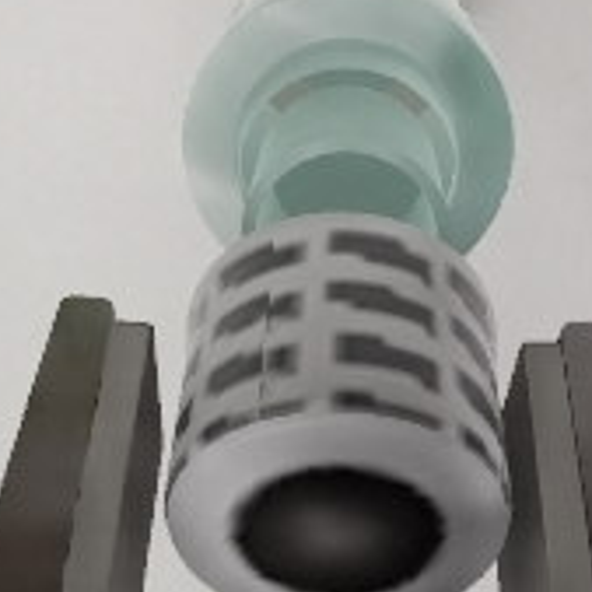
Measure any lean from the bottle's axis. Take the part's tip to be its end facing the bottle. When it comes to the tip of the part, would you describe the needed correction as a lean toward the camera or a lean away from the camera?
Away
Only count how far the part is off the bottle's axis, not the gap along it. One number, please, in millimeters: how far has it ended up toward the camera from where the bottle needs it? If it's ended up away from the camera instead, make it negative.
-6.2 mm
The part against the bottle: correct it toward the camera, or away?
toward the camera
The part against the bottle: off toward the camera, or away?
away
